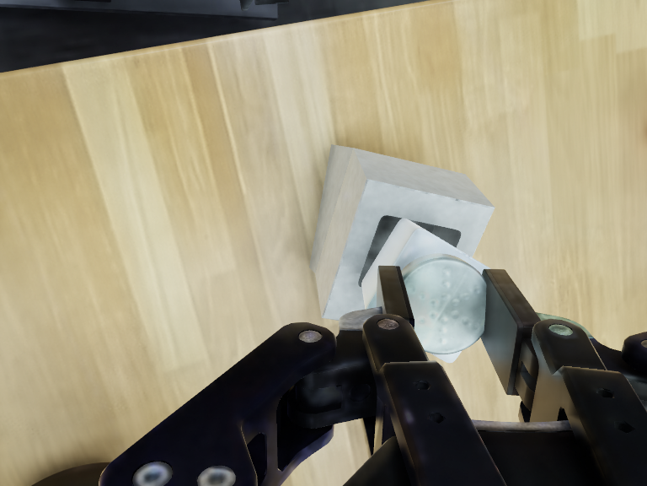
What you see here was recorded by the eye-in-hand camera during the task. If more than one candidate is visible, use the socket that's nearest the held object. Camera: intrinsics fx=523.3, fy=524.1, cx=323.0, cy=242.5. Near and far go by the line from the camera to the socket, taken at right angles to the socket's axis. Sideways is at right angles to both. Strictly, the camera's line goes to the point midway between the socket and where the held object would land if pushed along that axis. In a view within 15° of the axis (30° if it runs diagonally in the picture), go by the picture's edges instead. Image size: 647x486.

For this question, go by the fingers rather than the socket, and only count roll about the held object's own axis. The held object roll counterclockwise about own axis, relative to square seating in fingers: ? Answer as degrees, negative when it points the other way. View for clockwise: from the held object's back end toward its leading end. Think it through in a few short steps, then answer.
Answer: Across its leading end, its midline runs from [394, 305] to [437, 236]
Square in the fingers, that would run from [413, 311] to [417, 231]
So it's rolled about 29° clockwise
Answer: -29

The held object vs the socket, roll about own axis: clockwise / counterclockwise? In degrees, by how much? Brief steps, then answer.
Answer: Across its leading end, its midline runs from [394, 305] to [437, 236]
Matched to the socket, that would run from [404, 310] to [426, 232]
So it's rolled about 16° clockwise
Answer: 16° clockwise

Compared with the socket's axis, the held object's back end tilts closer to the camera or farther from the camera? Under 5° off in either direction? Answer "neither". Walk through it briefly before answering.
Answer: Leading end at [415, 271]
50 mm back along its center line: [434, 296]
If it were straight, that would be at [450, 347]
The difference has a component of 44.9 px closer to the camera
At about 2.25 px/mm, that's 44.9 / 2.25 = 20.0 mm
Its back end leans asin(20.0 / 50) = 24° that way, so its leading end points farther from the camera
Answer: closer
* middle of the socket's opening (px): [408, 259]
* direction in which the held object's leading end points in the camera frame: [0.04, -0.11, 0.99]
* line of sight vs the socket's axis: 34°
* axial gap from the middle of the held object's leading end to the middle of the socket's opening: 10.4 mm
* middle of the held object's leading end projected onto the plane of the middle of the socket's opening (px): [409, 259]
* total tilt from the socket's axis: 24°
